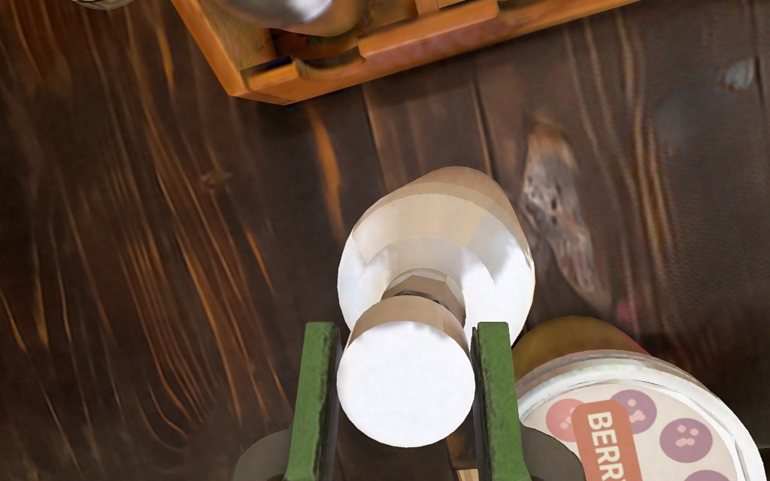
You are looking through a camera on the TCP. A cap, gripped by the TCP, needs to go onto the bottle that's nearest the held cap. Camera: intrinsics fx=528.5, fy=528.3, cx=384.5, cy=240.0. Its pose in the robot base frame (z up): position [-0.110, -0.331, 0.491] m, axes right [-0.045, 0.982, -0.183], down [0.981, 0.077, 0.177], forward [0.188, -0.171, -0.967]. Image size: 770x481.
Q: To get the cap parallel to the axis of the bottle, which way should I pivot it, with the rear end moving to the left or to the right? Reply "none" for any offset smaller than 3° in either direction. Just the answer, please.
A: Left

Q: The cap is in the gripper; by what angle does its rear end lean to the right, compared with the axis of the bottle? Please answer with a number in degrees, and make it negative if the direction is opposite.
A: 7

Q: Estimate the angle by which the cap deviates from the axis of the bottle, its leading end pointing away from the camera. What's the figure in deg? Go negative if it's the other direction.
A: 0

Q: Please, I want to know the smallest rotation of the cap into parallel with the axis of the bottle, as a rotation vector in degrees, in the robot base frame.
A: [6, -2, 0]

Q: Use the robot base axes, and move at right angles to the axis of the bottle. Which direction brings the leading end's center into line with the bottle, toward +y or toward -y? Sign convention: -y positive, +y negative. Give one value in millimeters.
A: -0.1

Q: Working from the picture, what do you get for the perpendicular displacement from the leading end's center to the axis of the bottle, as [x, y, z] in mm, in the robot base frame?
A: [-0.7, 0.1, 0.0]

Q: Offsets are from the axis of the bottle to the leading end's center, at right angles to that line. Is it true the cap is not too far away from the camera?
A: No
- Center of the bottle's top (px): [414, 333]
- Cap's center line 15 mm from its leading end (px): [405, 379]
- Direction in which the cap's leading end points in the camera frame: [0.08, -0.22, 0.97]
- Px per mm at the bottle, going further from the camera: 3.2
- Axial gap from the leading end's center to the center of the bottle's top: 13.5 mm
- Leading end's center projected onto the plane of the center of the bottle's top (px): [414, 335]
